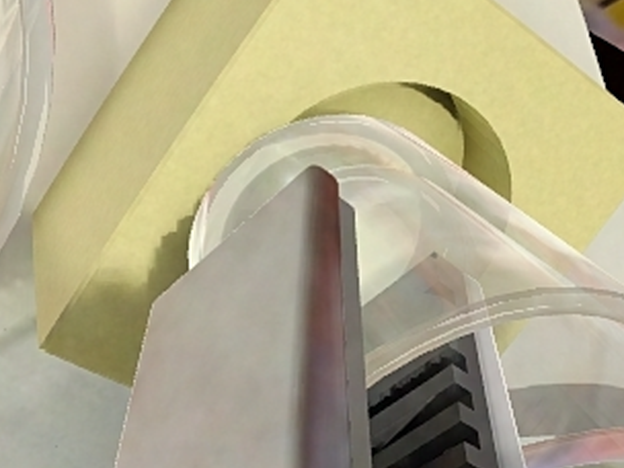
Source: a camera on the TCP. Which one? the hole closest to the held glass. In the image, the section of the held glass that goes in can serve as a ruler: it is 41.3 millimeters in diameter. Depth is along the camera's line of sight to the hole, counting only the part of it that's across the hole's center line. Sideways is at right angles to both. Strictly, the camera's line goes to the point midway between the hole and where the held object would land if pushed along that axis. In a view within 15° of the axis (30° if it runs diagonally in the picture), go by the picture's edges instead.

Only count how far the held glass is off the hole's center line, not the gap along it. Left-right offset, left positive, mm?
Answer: 7.6 mm

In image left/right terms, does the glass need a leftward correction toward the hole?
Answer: No

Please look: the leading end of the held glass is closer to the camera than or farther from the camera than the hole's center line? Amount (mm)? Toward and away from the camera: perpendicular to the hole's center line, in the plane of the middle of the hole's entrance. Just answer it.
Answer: closer, 5.0 mm

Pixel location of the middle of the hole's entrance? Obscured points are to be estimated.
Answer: (378, 222)

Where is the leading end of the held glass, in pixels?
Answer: (323, 238)

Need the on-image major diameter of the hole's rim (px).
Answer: 295 px

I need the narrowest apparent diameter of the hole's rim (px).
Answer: 244 px

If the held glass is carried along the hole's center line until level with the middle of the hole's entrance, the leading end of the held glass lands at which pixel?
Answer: (316, 226)

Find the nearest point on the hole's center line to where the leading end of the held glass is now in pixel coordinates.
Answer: (386, 233)

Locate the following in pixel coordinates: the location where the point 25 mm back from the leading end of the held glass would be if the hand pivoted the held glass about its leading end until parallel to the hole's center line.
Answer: (385, 341)
